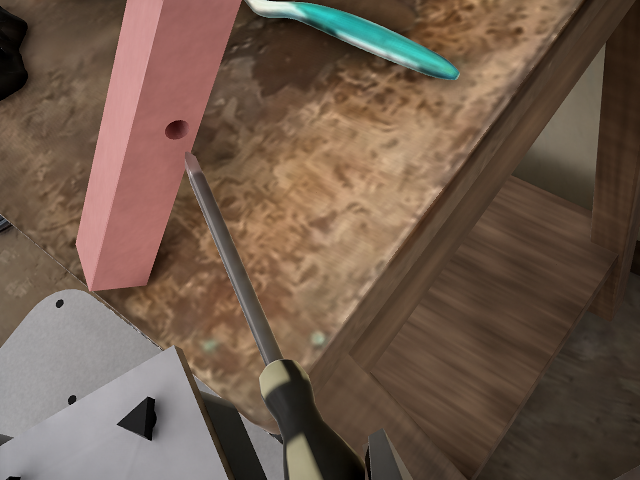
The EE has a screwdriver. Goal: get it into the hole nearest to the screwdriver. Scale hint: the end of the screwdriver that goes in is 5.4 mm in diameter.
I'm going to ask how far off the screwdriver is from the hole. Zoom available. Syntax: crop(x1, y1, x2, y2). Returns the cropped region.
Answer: crop(130, 90, 250, 210)
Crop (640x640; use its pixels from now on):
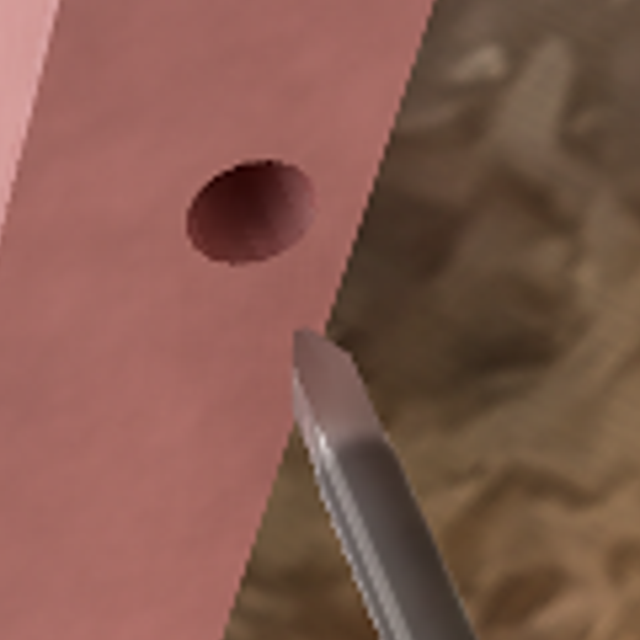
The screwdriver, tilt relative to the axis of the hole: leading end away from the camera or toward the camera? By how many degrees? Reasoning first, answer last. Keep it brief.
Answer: Leading end at (300,333)
20 mm back along its center line: (385,536)
If it were straight, that would be at (397,551)
The difference has a component of 17.2 px toward the camera
At about 10.35 px/mm, that's 17.2 / 10.35 = 1.7 mm
Its back end leans asin(1.7 / 20) = 5° that way, so its leading end points away from the camera
Answer: Away, 5 degrees
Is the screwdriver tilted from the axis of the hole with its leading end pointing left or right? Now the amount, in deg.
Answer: Right, 1 degree
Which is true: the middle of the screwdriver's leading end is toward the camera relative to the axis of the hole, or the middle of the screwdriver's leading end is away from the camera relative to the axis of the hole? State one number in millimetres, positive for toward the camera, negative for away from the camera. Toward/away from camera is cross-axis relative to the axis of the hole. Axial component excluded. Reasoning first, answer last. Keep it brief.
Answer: Leading end at (300,333), hole at (252,213)
Gap along the axis ≈ 8.5 mm
Pushed straight in, it lands at (261,247)
Its miss has a component of 34.9 px away from the camera
Scale that way ≈ 10.93 px/mm
Offset = 34.9 / 10.93 = 3.2 mm
Answer: -3.2
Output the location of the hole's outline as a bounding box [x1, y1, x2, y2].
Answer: [186, 160, 318, 265]
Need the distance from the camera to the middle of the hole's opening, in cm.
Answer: 24.6 cm
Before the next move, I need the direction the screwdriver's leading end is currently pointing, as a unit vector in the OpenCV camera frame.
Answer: [-0.38, -0.71, 0.60]
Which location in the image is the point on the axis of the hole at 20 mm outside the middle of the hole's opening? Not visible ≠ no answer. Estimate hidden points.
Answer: (346,423)
